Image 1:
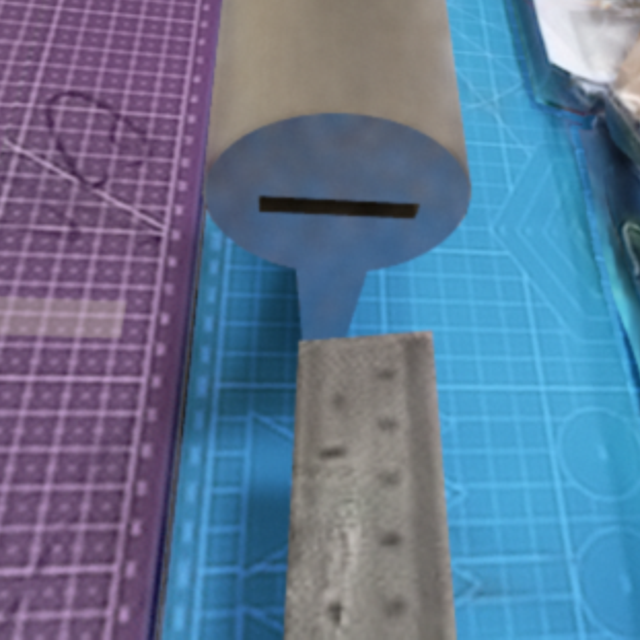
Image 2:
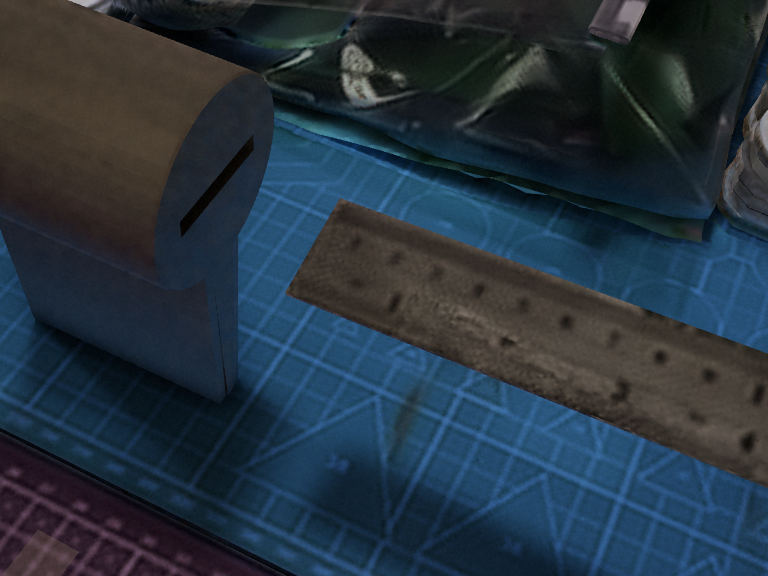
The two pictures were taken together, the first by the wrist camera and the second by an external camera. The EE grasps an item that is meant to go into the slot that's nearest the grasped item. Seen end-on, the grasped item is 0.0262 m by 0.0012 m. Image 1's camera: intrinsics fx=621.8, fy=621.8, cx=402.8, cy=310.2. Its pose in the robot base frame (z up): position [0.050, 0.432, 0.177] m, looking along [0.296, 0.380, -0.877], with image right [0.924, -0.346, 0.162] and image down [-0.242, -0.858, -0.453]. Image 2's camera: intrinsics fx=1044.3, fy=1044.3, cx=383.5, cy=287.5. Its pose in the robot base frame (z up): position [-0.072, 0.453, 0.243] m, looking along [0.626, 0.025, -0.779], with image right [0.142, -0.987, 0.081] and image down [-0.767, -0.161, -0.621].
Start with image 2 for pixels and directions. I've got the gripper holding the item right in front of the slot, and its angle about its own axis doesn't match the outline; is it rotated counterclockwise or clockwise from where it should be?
It's rotated 14.2° counterclockwise from where it should be.
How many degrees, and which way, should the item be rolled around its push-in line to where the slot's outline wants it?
14.2° clockwise.
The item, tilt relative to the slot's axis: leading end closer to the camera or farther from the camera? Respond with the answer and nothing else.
Farther
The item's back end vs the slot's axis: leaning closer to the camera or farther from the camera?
Closer
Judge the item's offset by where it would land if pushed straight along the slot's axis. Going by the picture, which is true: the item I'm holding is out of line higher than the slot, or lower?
lower
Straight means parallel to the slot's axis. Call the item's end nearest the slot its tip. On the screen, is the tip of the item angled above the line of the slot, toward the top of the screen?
No
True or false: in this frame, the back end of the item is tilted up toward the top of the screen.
True
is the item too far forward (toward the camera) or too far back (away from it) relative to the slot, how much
too far back, 15 mm
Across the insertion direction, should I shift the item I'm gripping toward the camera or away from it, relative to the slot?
I should shift it toward the camera.
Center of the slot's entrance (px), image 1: x=340, y=207
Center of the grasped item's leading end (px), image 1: x=365, y=337
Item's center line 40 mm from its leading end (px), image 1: x=368, y=552
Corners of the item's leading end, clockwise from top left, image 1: x=298, y=341, x=432, y=330, x=432, y=333, x=300, y=344
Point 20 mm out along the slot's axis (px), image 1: x=341, y=301
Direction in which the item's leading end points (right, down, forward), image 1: [-0.04, -0.85, 0.53]
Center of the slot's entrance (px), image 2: x=218, y=184
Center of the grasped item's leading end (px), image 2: x=313, y=245
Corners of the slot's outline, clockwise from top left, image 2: x=253, y=133, x=253, y=149, x=181, y=237, x=179, y=222
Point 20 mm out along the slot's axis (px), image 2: x=302, y=218
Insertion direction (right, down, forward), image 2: [-0.90, -0.38, 0.21]
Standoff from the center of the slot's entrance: 20 mm
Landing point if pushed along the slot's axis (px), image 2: x=234, y=212
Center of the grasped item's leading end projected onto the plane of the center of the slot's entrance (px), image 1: x=362, y=249
